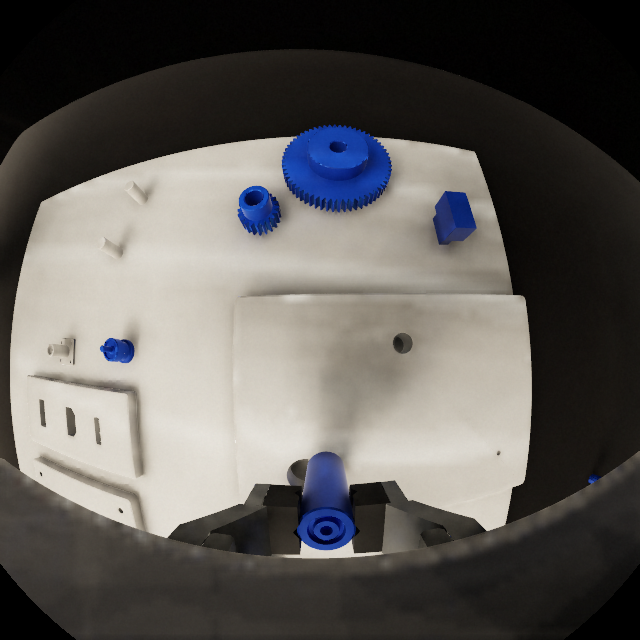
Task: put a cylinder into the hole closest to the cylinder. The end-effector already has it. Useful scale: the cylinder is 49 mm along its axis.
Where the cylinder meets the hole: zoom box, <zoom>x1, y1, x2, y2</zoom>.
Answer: <zoom>240, 410, 380, 550</zoom>
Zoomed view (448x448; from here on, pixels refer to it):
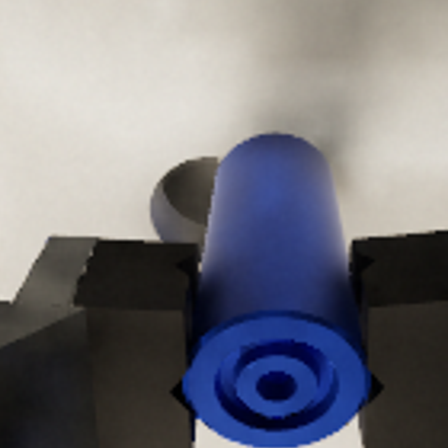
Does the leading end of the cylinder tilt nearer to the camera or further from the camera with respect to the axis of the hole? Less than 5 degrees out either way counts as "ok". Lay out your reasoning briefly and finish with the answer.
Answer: Leading end at [274, 185]
30 mm back along its center line: [275, 287]
If it were straight, that would be at [278, 283]
The difference has a component of 4.1 px further from the camera
At about 7.93 px/mm, that's 4.1 / 7.93 = 0.5 mm
Its rear end leans asin(0.5 / 30) = 1° that way, so its leading end points nearer to the camera
So: ok
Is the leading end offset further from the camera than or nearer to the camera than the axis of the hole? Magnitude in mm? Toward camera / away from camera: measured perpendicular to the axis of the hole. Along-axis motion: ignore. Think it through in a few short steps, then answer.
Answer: Leading end at [274, 185], hole at [211, 212]
Gap along the axis ≈ 0.3 mm
Pushed straight in, it lands at [274, 184]
Its miss has a component of 31.1 px nearer to the camera
Scale that way ≈ 6.44 px/mm
Offset = 31.1 / 6.44 = 4.8 mm
So: Nearer, 4.8 mm
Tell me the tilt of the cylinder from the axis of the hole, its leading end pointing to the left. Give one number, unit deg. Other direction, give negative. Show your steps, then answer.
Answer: Leading end at [274, 185]
30 mm back along its center line: [275, 287]
If it were straight, that would be at [278, 283]
The difference has a component of 2.9 px to the left
At about 9.59 px/mm, that's 2.9 / 9.59 = 0.3 mm
Its rear end leans asin(0.3 / 30) = 1° that way, so its leading end points to the right
So: -1
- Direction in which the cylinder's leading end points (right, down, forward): [0.02, 0.14, 0.99]
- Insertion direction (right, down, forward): [0.00, 0.16, 0.99]
